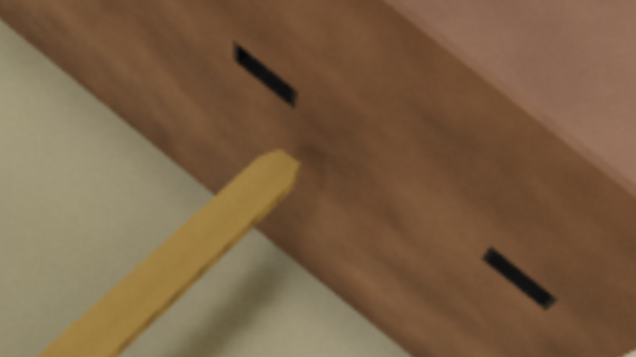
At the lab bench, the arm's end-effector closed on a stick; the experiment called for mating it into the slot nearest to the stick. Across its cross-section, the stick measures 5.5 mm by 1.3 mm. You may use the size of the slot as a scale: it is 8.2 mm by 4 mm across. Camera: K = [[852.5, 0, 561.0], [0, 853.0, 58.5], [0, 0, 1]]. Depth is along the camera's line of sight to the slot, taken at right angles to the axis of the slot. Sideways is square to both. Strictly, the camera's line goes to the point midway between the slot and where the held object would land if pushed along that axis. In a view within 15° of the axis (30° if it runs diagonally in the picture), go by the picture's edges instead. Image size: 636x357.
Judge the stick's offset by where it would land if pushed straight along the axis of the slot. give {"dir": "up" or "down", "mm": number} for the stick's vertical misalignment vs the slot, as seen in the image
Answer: {"dir": "down", "mm": 9.1}
